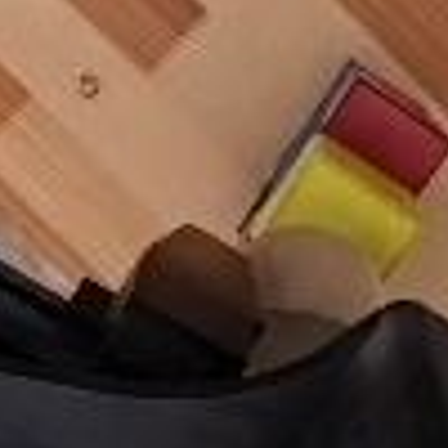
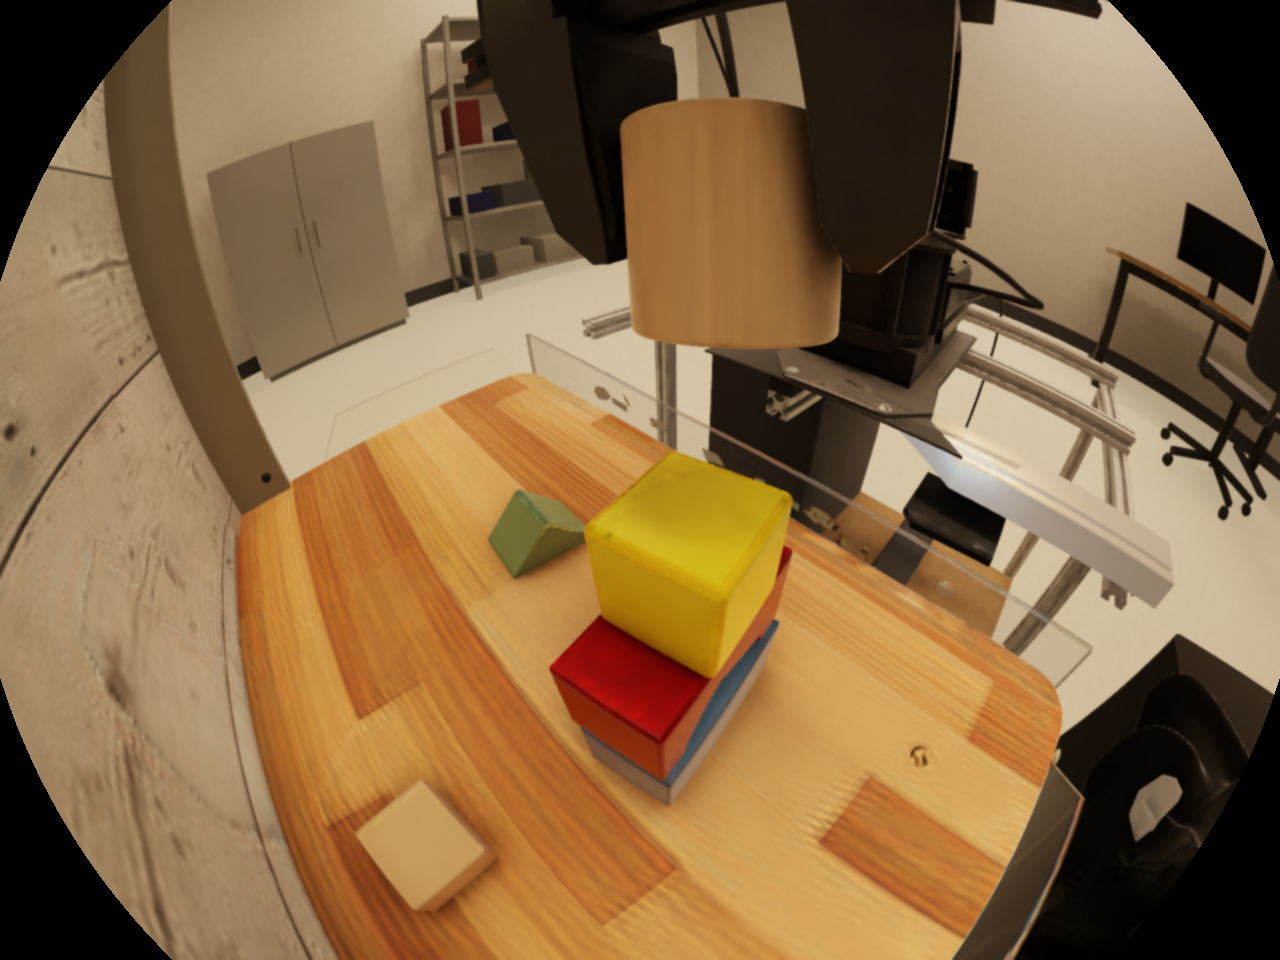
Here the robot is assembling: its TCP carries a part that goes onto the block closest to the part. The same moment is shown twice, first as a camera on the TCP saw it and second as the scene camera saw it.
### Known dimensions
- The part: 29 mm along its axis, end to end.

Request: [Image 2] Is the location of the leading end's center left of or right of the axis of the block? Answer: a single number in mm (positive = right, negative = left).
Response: 5.1
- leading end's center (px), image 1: [301, 297]
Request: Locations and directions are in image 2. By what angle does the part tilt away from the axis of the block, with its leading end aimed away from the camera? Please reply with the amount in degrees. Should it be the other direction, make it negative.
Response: -9
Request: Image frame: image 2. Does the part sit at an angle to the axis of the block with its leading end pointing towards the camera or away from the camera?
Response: towards
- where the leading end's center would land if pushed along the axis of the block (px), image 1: [309, 244]
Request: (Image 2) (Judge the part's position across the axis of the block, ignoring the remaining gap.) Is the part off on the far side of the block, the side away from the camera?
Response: Yes
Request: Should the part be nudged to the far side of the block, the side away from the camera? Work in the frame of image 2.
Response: No
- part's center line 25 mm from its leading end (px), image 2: [731, 152]
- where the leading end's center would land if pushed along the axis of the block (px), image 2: [722, 506]
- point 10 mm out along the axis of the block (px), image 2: [695, 463]
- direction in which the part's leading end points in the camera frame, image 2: [0.05, 0.87, 0.48]
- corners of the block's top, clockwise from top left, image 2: [580, 525], [670, 445], [795, 491], [725, 597]
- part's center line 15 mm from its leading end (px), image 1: [297, 343]
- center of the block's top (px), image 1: [333, 242]
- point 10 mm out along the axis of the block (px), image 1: [332, 256]
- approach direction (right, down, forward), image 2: [0.04, 0.78, 0.62]
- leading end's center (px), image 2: [734, 327]
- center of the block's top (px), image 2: [693, 508]
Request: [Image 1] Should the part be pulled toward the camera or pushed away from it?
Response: pulled
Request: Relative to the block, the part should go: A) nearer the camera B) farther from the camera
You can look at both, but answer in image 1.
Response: A
